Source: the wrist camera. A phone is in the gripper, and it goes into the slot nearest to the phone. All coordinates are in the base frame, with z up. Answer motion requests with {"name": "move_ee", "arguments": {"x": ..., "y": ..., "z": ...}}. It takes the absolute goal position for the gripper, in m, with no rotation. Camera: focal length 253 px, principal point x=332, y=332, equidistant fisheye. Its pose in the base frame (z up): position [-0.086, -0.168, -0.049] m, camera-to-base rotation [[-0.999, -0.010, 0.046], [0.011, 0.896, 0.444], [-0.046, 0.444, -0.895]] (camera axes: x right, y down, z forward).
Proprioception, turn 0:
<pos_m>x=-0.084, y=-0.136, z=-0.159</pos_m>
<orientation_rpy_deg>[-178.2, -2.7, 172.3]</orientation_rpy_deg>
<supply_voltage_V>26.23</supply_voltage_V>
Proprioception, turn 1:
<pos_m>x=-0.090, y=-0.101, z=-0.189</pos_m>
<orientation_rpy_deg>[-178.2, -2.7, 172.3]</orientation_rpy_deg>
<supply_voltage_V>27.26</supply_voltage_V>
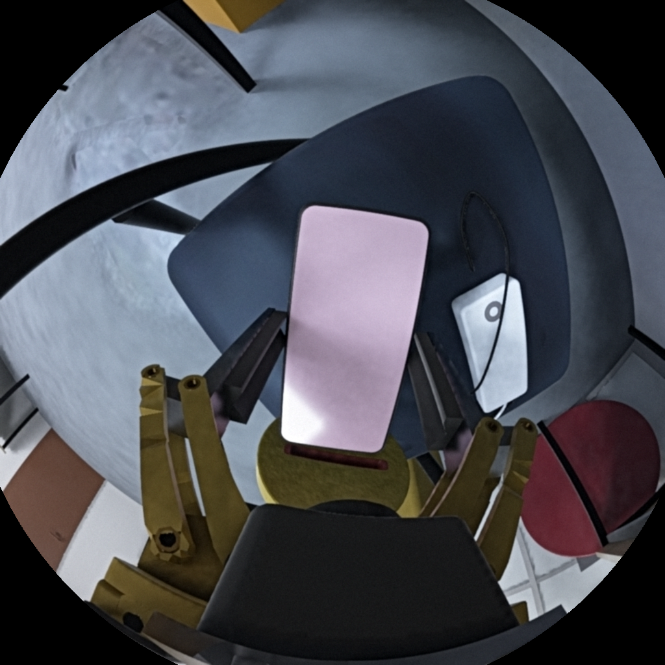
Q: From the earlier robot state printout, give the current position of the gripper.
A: x=-0.090, y=-0.101, z=-0.189
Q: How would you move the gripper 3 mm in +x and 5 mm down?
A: {"name": "move_ee", "arguments": {"x": -0.087, "y": -0.101, "z": -0.194}}
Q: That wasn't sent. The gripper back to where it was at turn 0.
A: {"name": "move_ee", "arguments": {"x": -0.084, "y": -0.136, "z": -0.159}}
